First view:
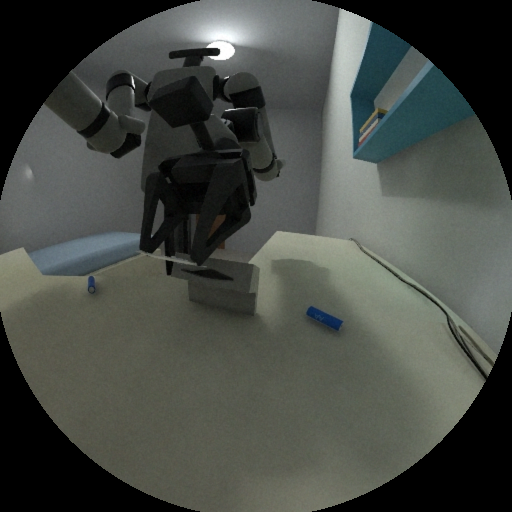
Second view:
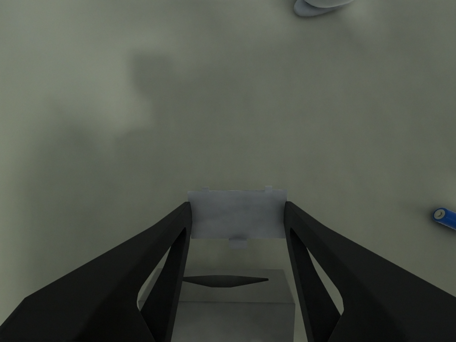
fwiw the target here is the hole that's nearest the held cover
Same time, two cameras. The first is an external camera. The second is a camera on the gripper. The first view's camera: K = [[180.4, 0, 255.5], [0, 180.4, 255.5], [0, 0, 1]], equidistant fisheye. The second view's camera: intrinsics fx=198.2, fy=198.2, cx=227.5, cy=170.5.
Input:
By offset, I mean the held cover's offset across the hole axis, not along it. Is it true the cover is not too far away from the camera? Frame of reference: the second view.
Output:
Yes
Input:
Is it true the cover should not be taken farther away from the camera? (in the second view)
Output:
No
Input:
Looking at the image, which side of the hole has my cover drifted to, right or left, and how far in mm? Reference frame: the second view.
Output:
Right, 11.3 mm
